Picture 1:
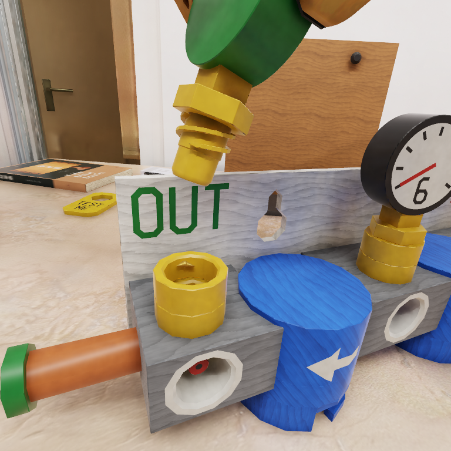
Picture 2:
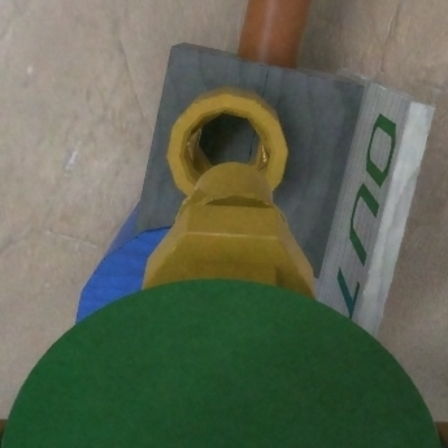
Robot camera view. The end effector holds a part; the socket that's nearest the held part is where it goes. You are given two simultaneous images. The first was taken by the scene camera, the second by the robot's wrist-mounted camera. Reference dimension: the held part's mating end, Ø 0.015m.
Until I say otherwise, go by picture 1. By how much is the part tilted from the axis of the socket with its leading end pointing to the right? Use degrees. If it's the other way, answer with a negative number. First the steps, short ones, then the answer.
Leading end at (190,180)
50 mm back along its center line: (239,37)
If it were straight, that would be at (191,13)
The difference has a component of 50.4 px to the right
At about 3.19 px/mm, that's 50.4 / 3.19 = 15.8 mm
Its back end leans asin(15.8 / 50) = 18° that way, so its leading end points to the left
So: -18
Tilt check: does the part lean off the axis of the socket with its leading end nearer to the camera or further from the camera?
Nearer
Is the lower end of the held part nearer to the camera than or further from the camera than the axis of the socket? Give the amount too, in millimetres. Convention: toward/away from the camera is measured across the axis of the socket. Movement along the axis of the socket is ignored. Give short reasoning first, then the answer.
Leading end at (190,180), socket at (191,268)
Gap along the axis ≈ 35.4 mm
Pushed straight in, it lands at (189,265)
Its miss has a component of 2.7 px further from the camera
Scale that way ≈ 1.28 px/mm
Offset = 2.7 / 1.28 = 2.1 mm
So: Further, 2.1 mm
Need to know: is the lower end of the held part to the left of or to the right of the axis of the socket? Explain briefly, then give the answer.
Leading end at (190,180), socket at (191,268)
Gap along the axis ≈ 35.4 mm
Pushed straight in, it lands at (189,265)
Its miss has a component of 2.1 px to the left
Scale that way ≈ 2.49 px/mm
Offset = 2.1 / 2.49 = 0.8 mm
So: Left
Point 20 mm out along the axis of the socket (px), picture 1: (191,222)
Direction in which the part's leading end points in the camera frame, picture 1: [-0.35, 0.92, 0.17]
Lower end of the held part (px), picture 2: (233,190)
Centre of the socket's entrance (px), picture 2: (227,154)
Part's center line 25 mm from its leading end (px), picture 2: (229,278)
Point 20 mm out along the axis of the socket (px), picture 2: (224,171)
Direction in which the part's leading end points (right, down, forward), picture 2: [0.05, -0.47, 0.88]
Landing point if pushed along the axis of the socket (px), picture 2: (236,155)
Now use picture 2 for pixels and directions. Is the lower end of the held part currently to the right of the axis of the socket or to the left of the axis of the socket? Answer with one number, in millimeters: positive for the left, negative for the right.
-2.3
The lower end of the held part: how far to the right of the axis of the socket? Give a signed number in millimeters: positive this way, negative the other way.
+2.3
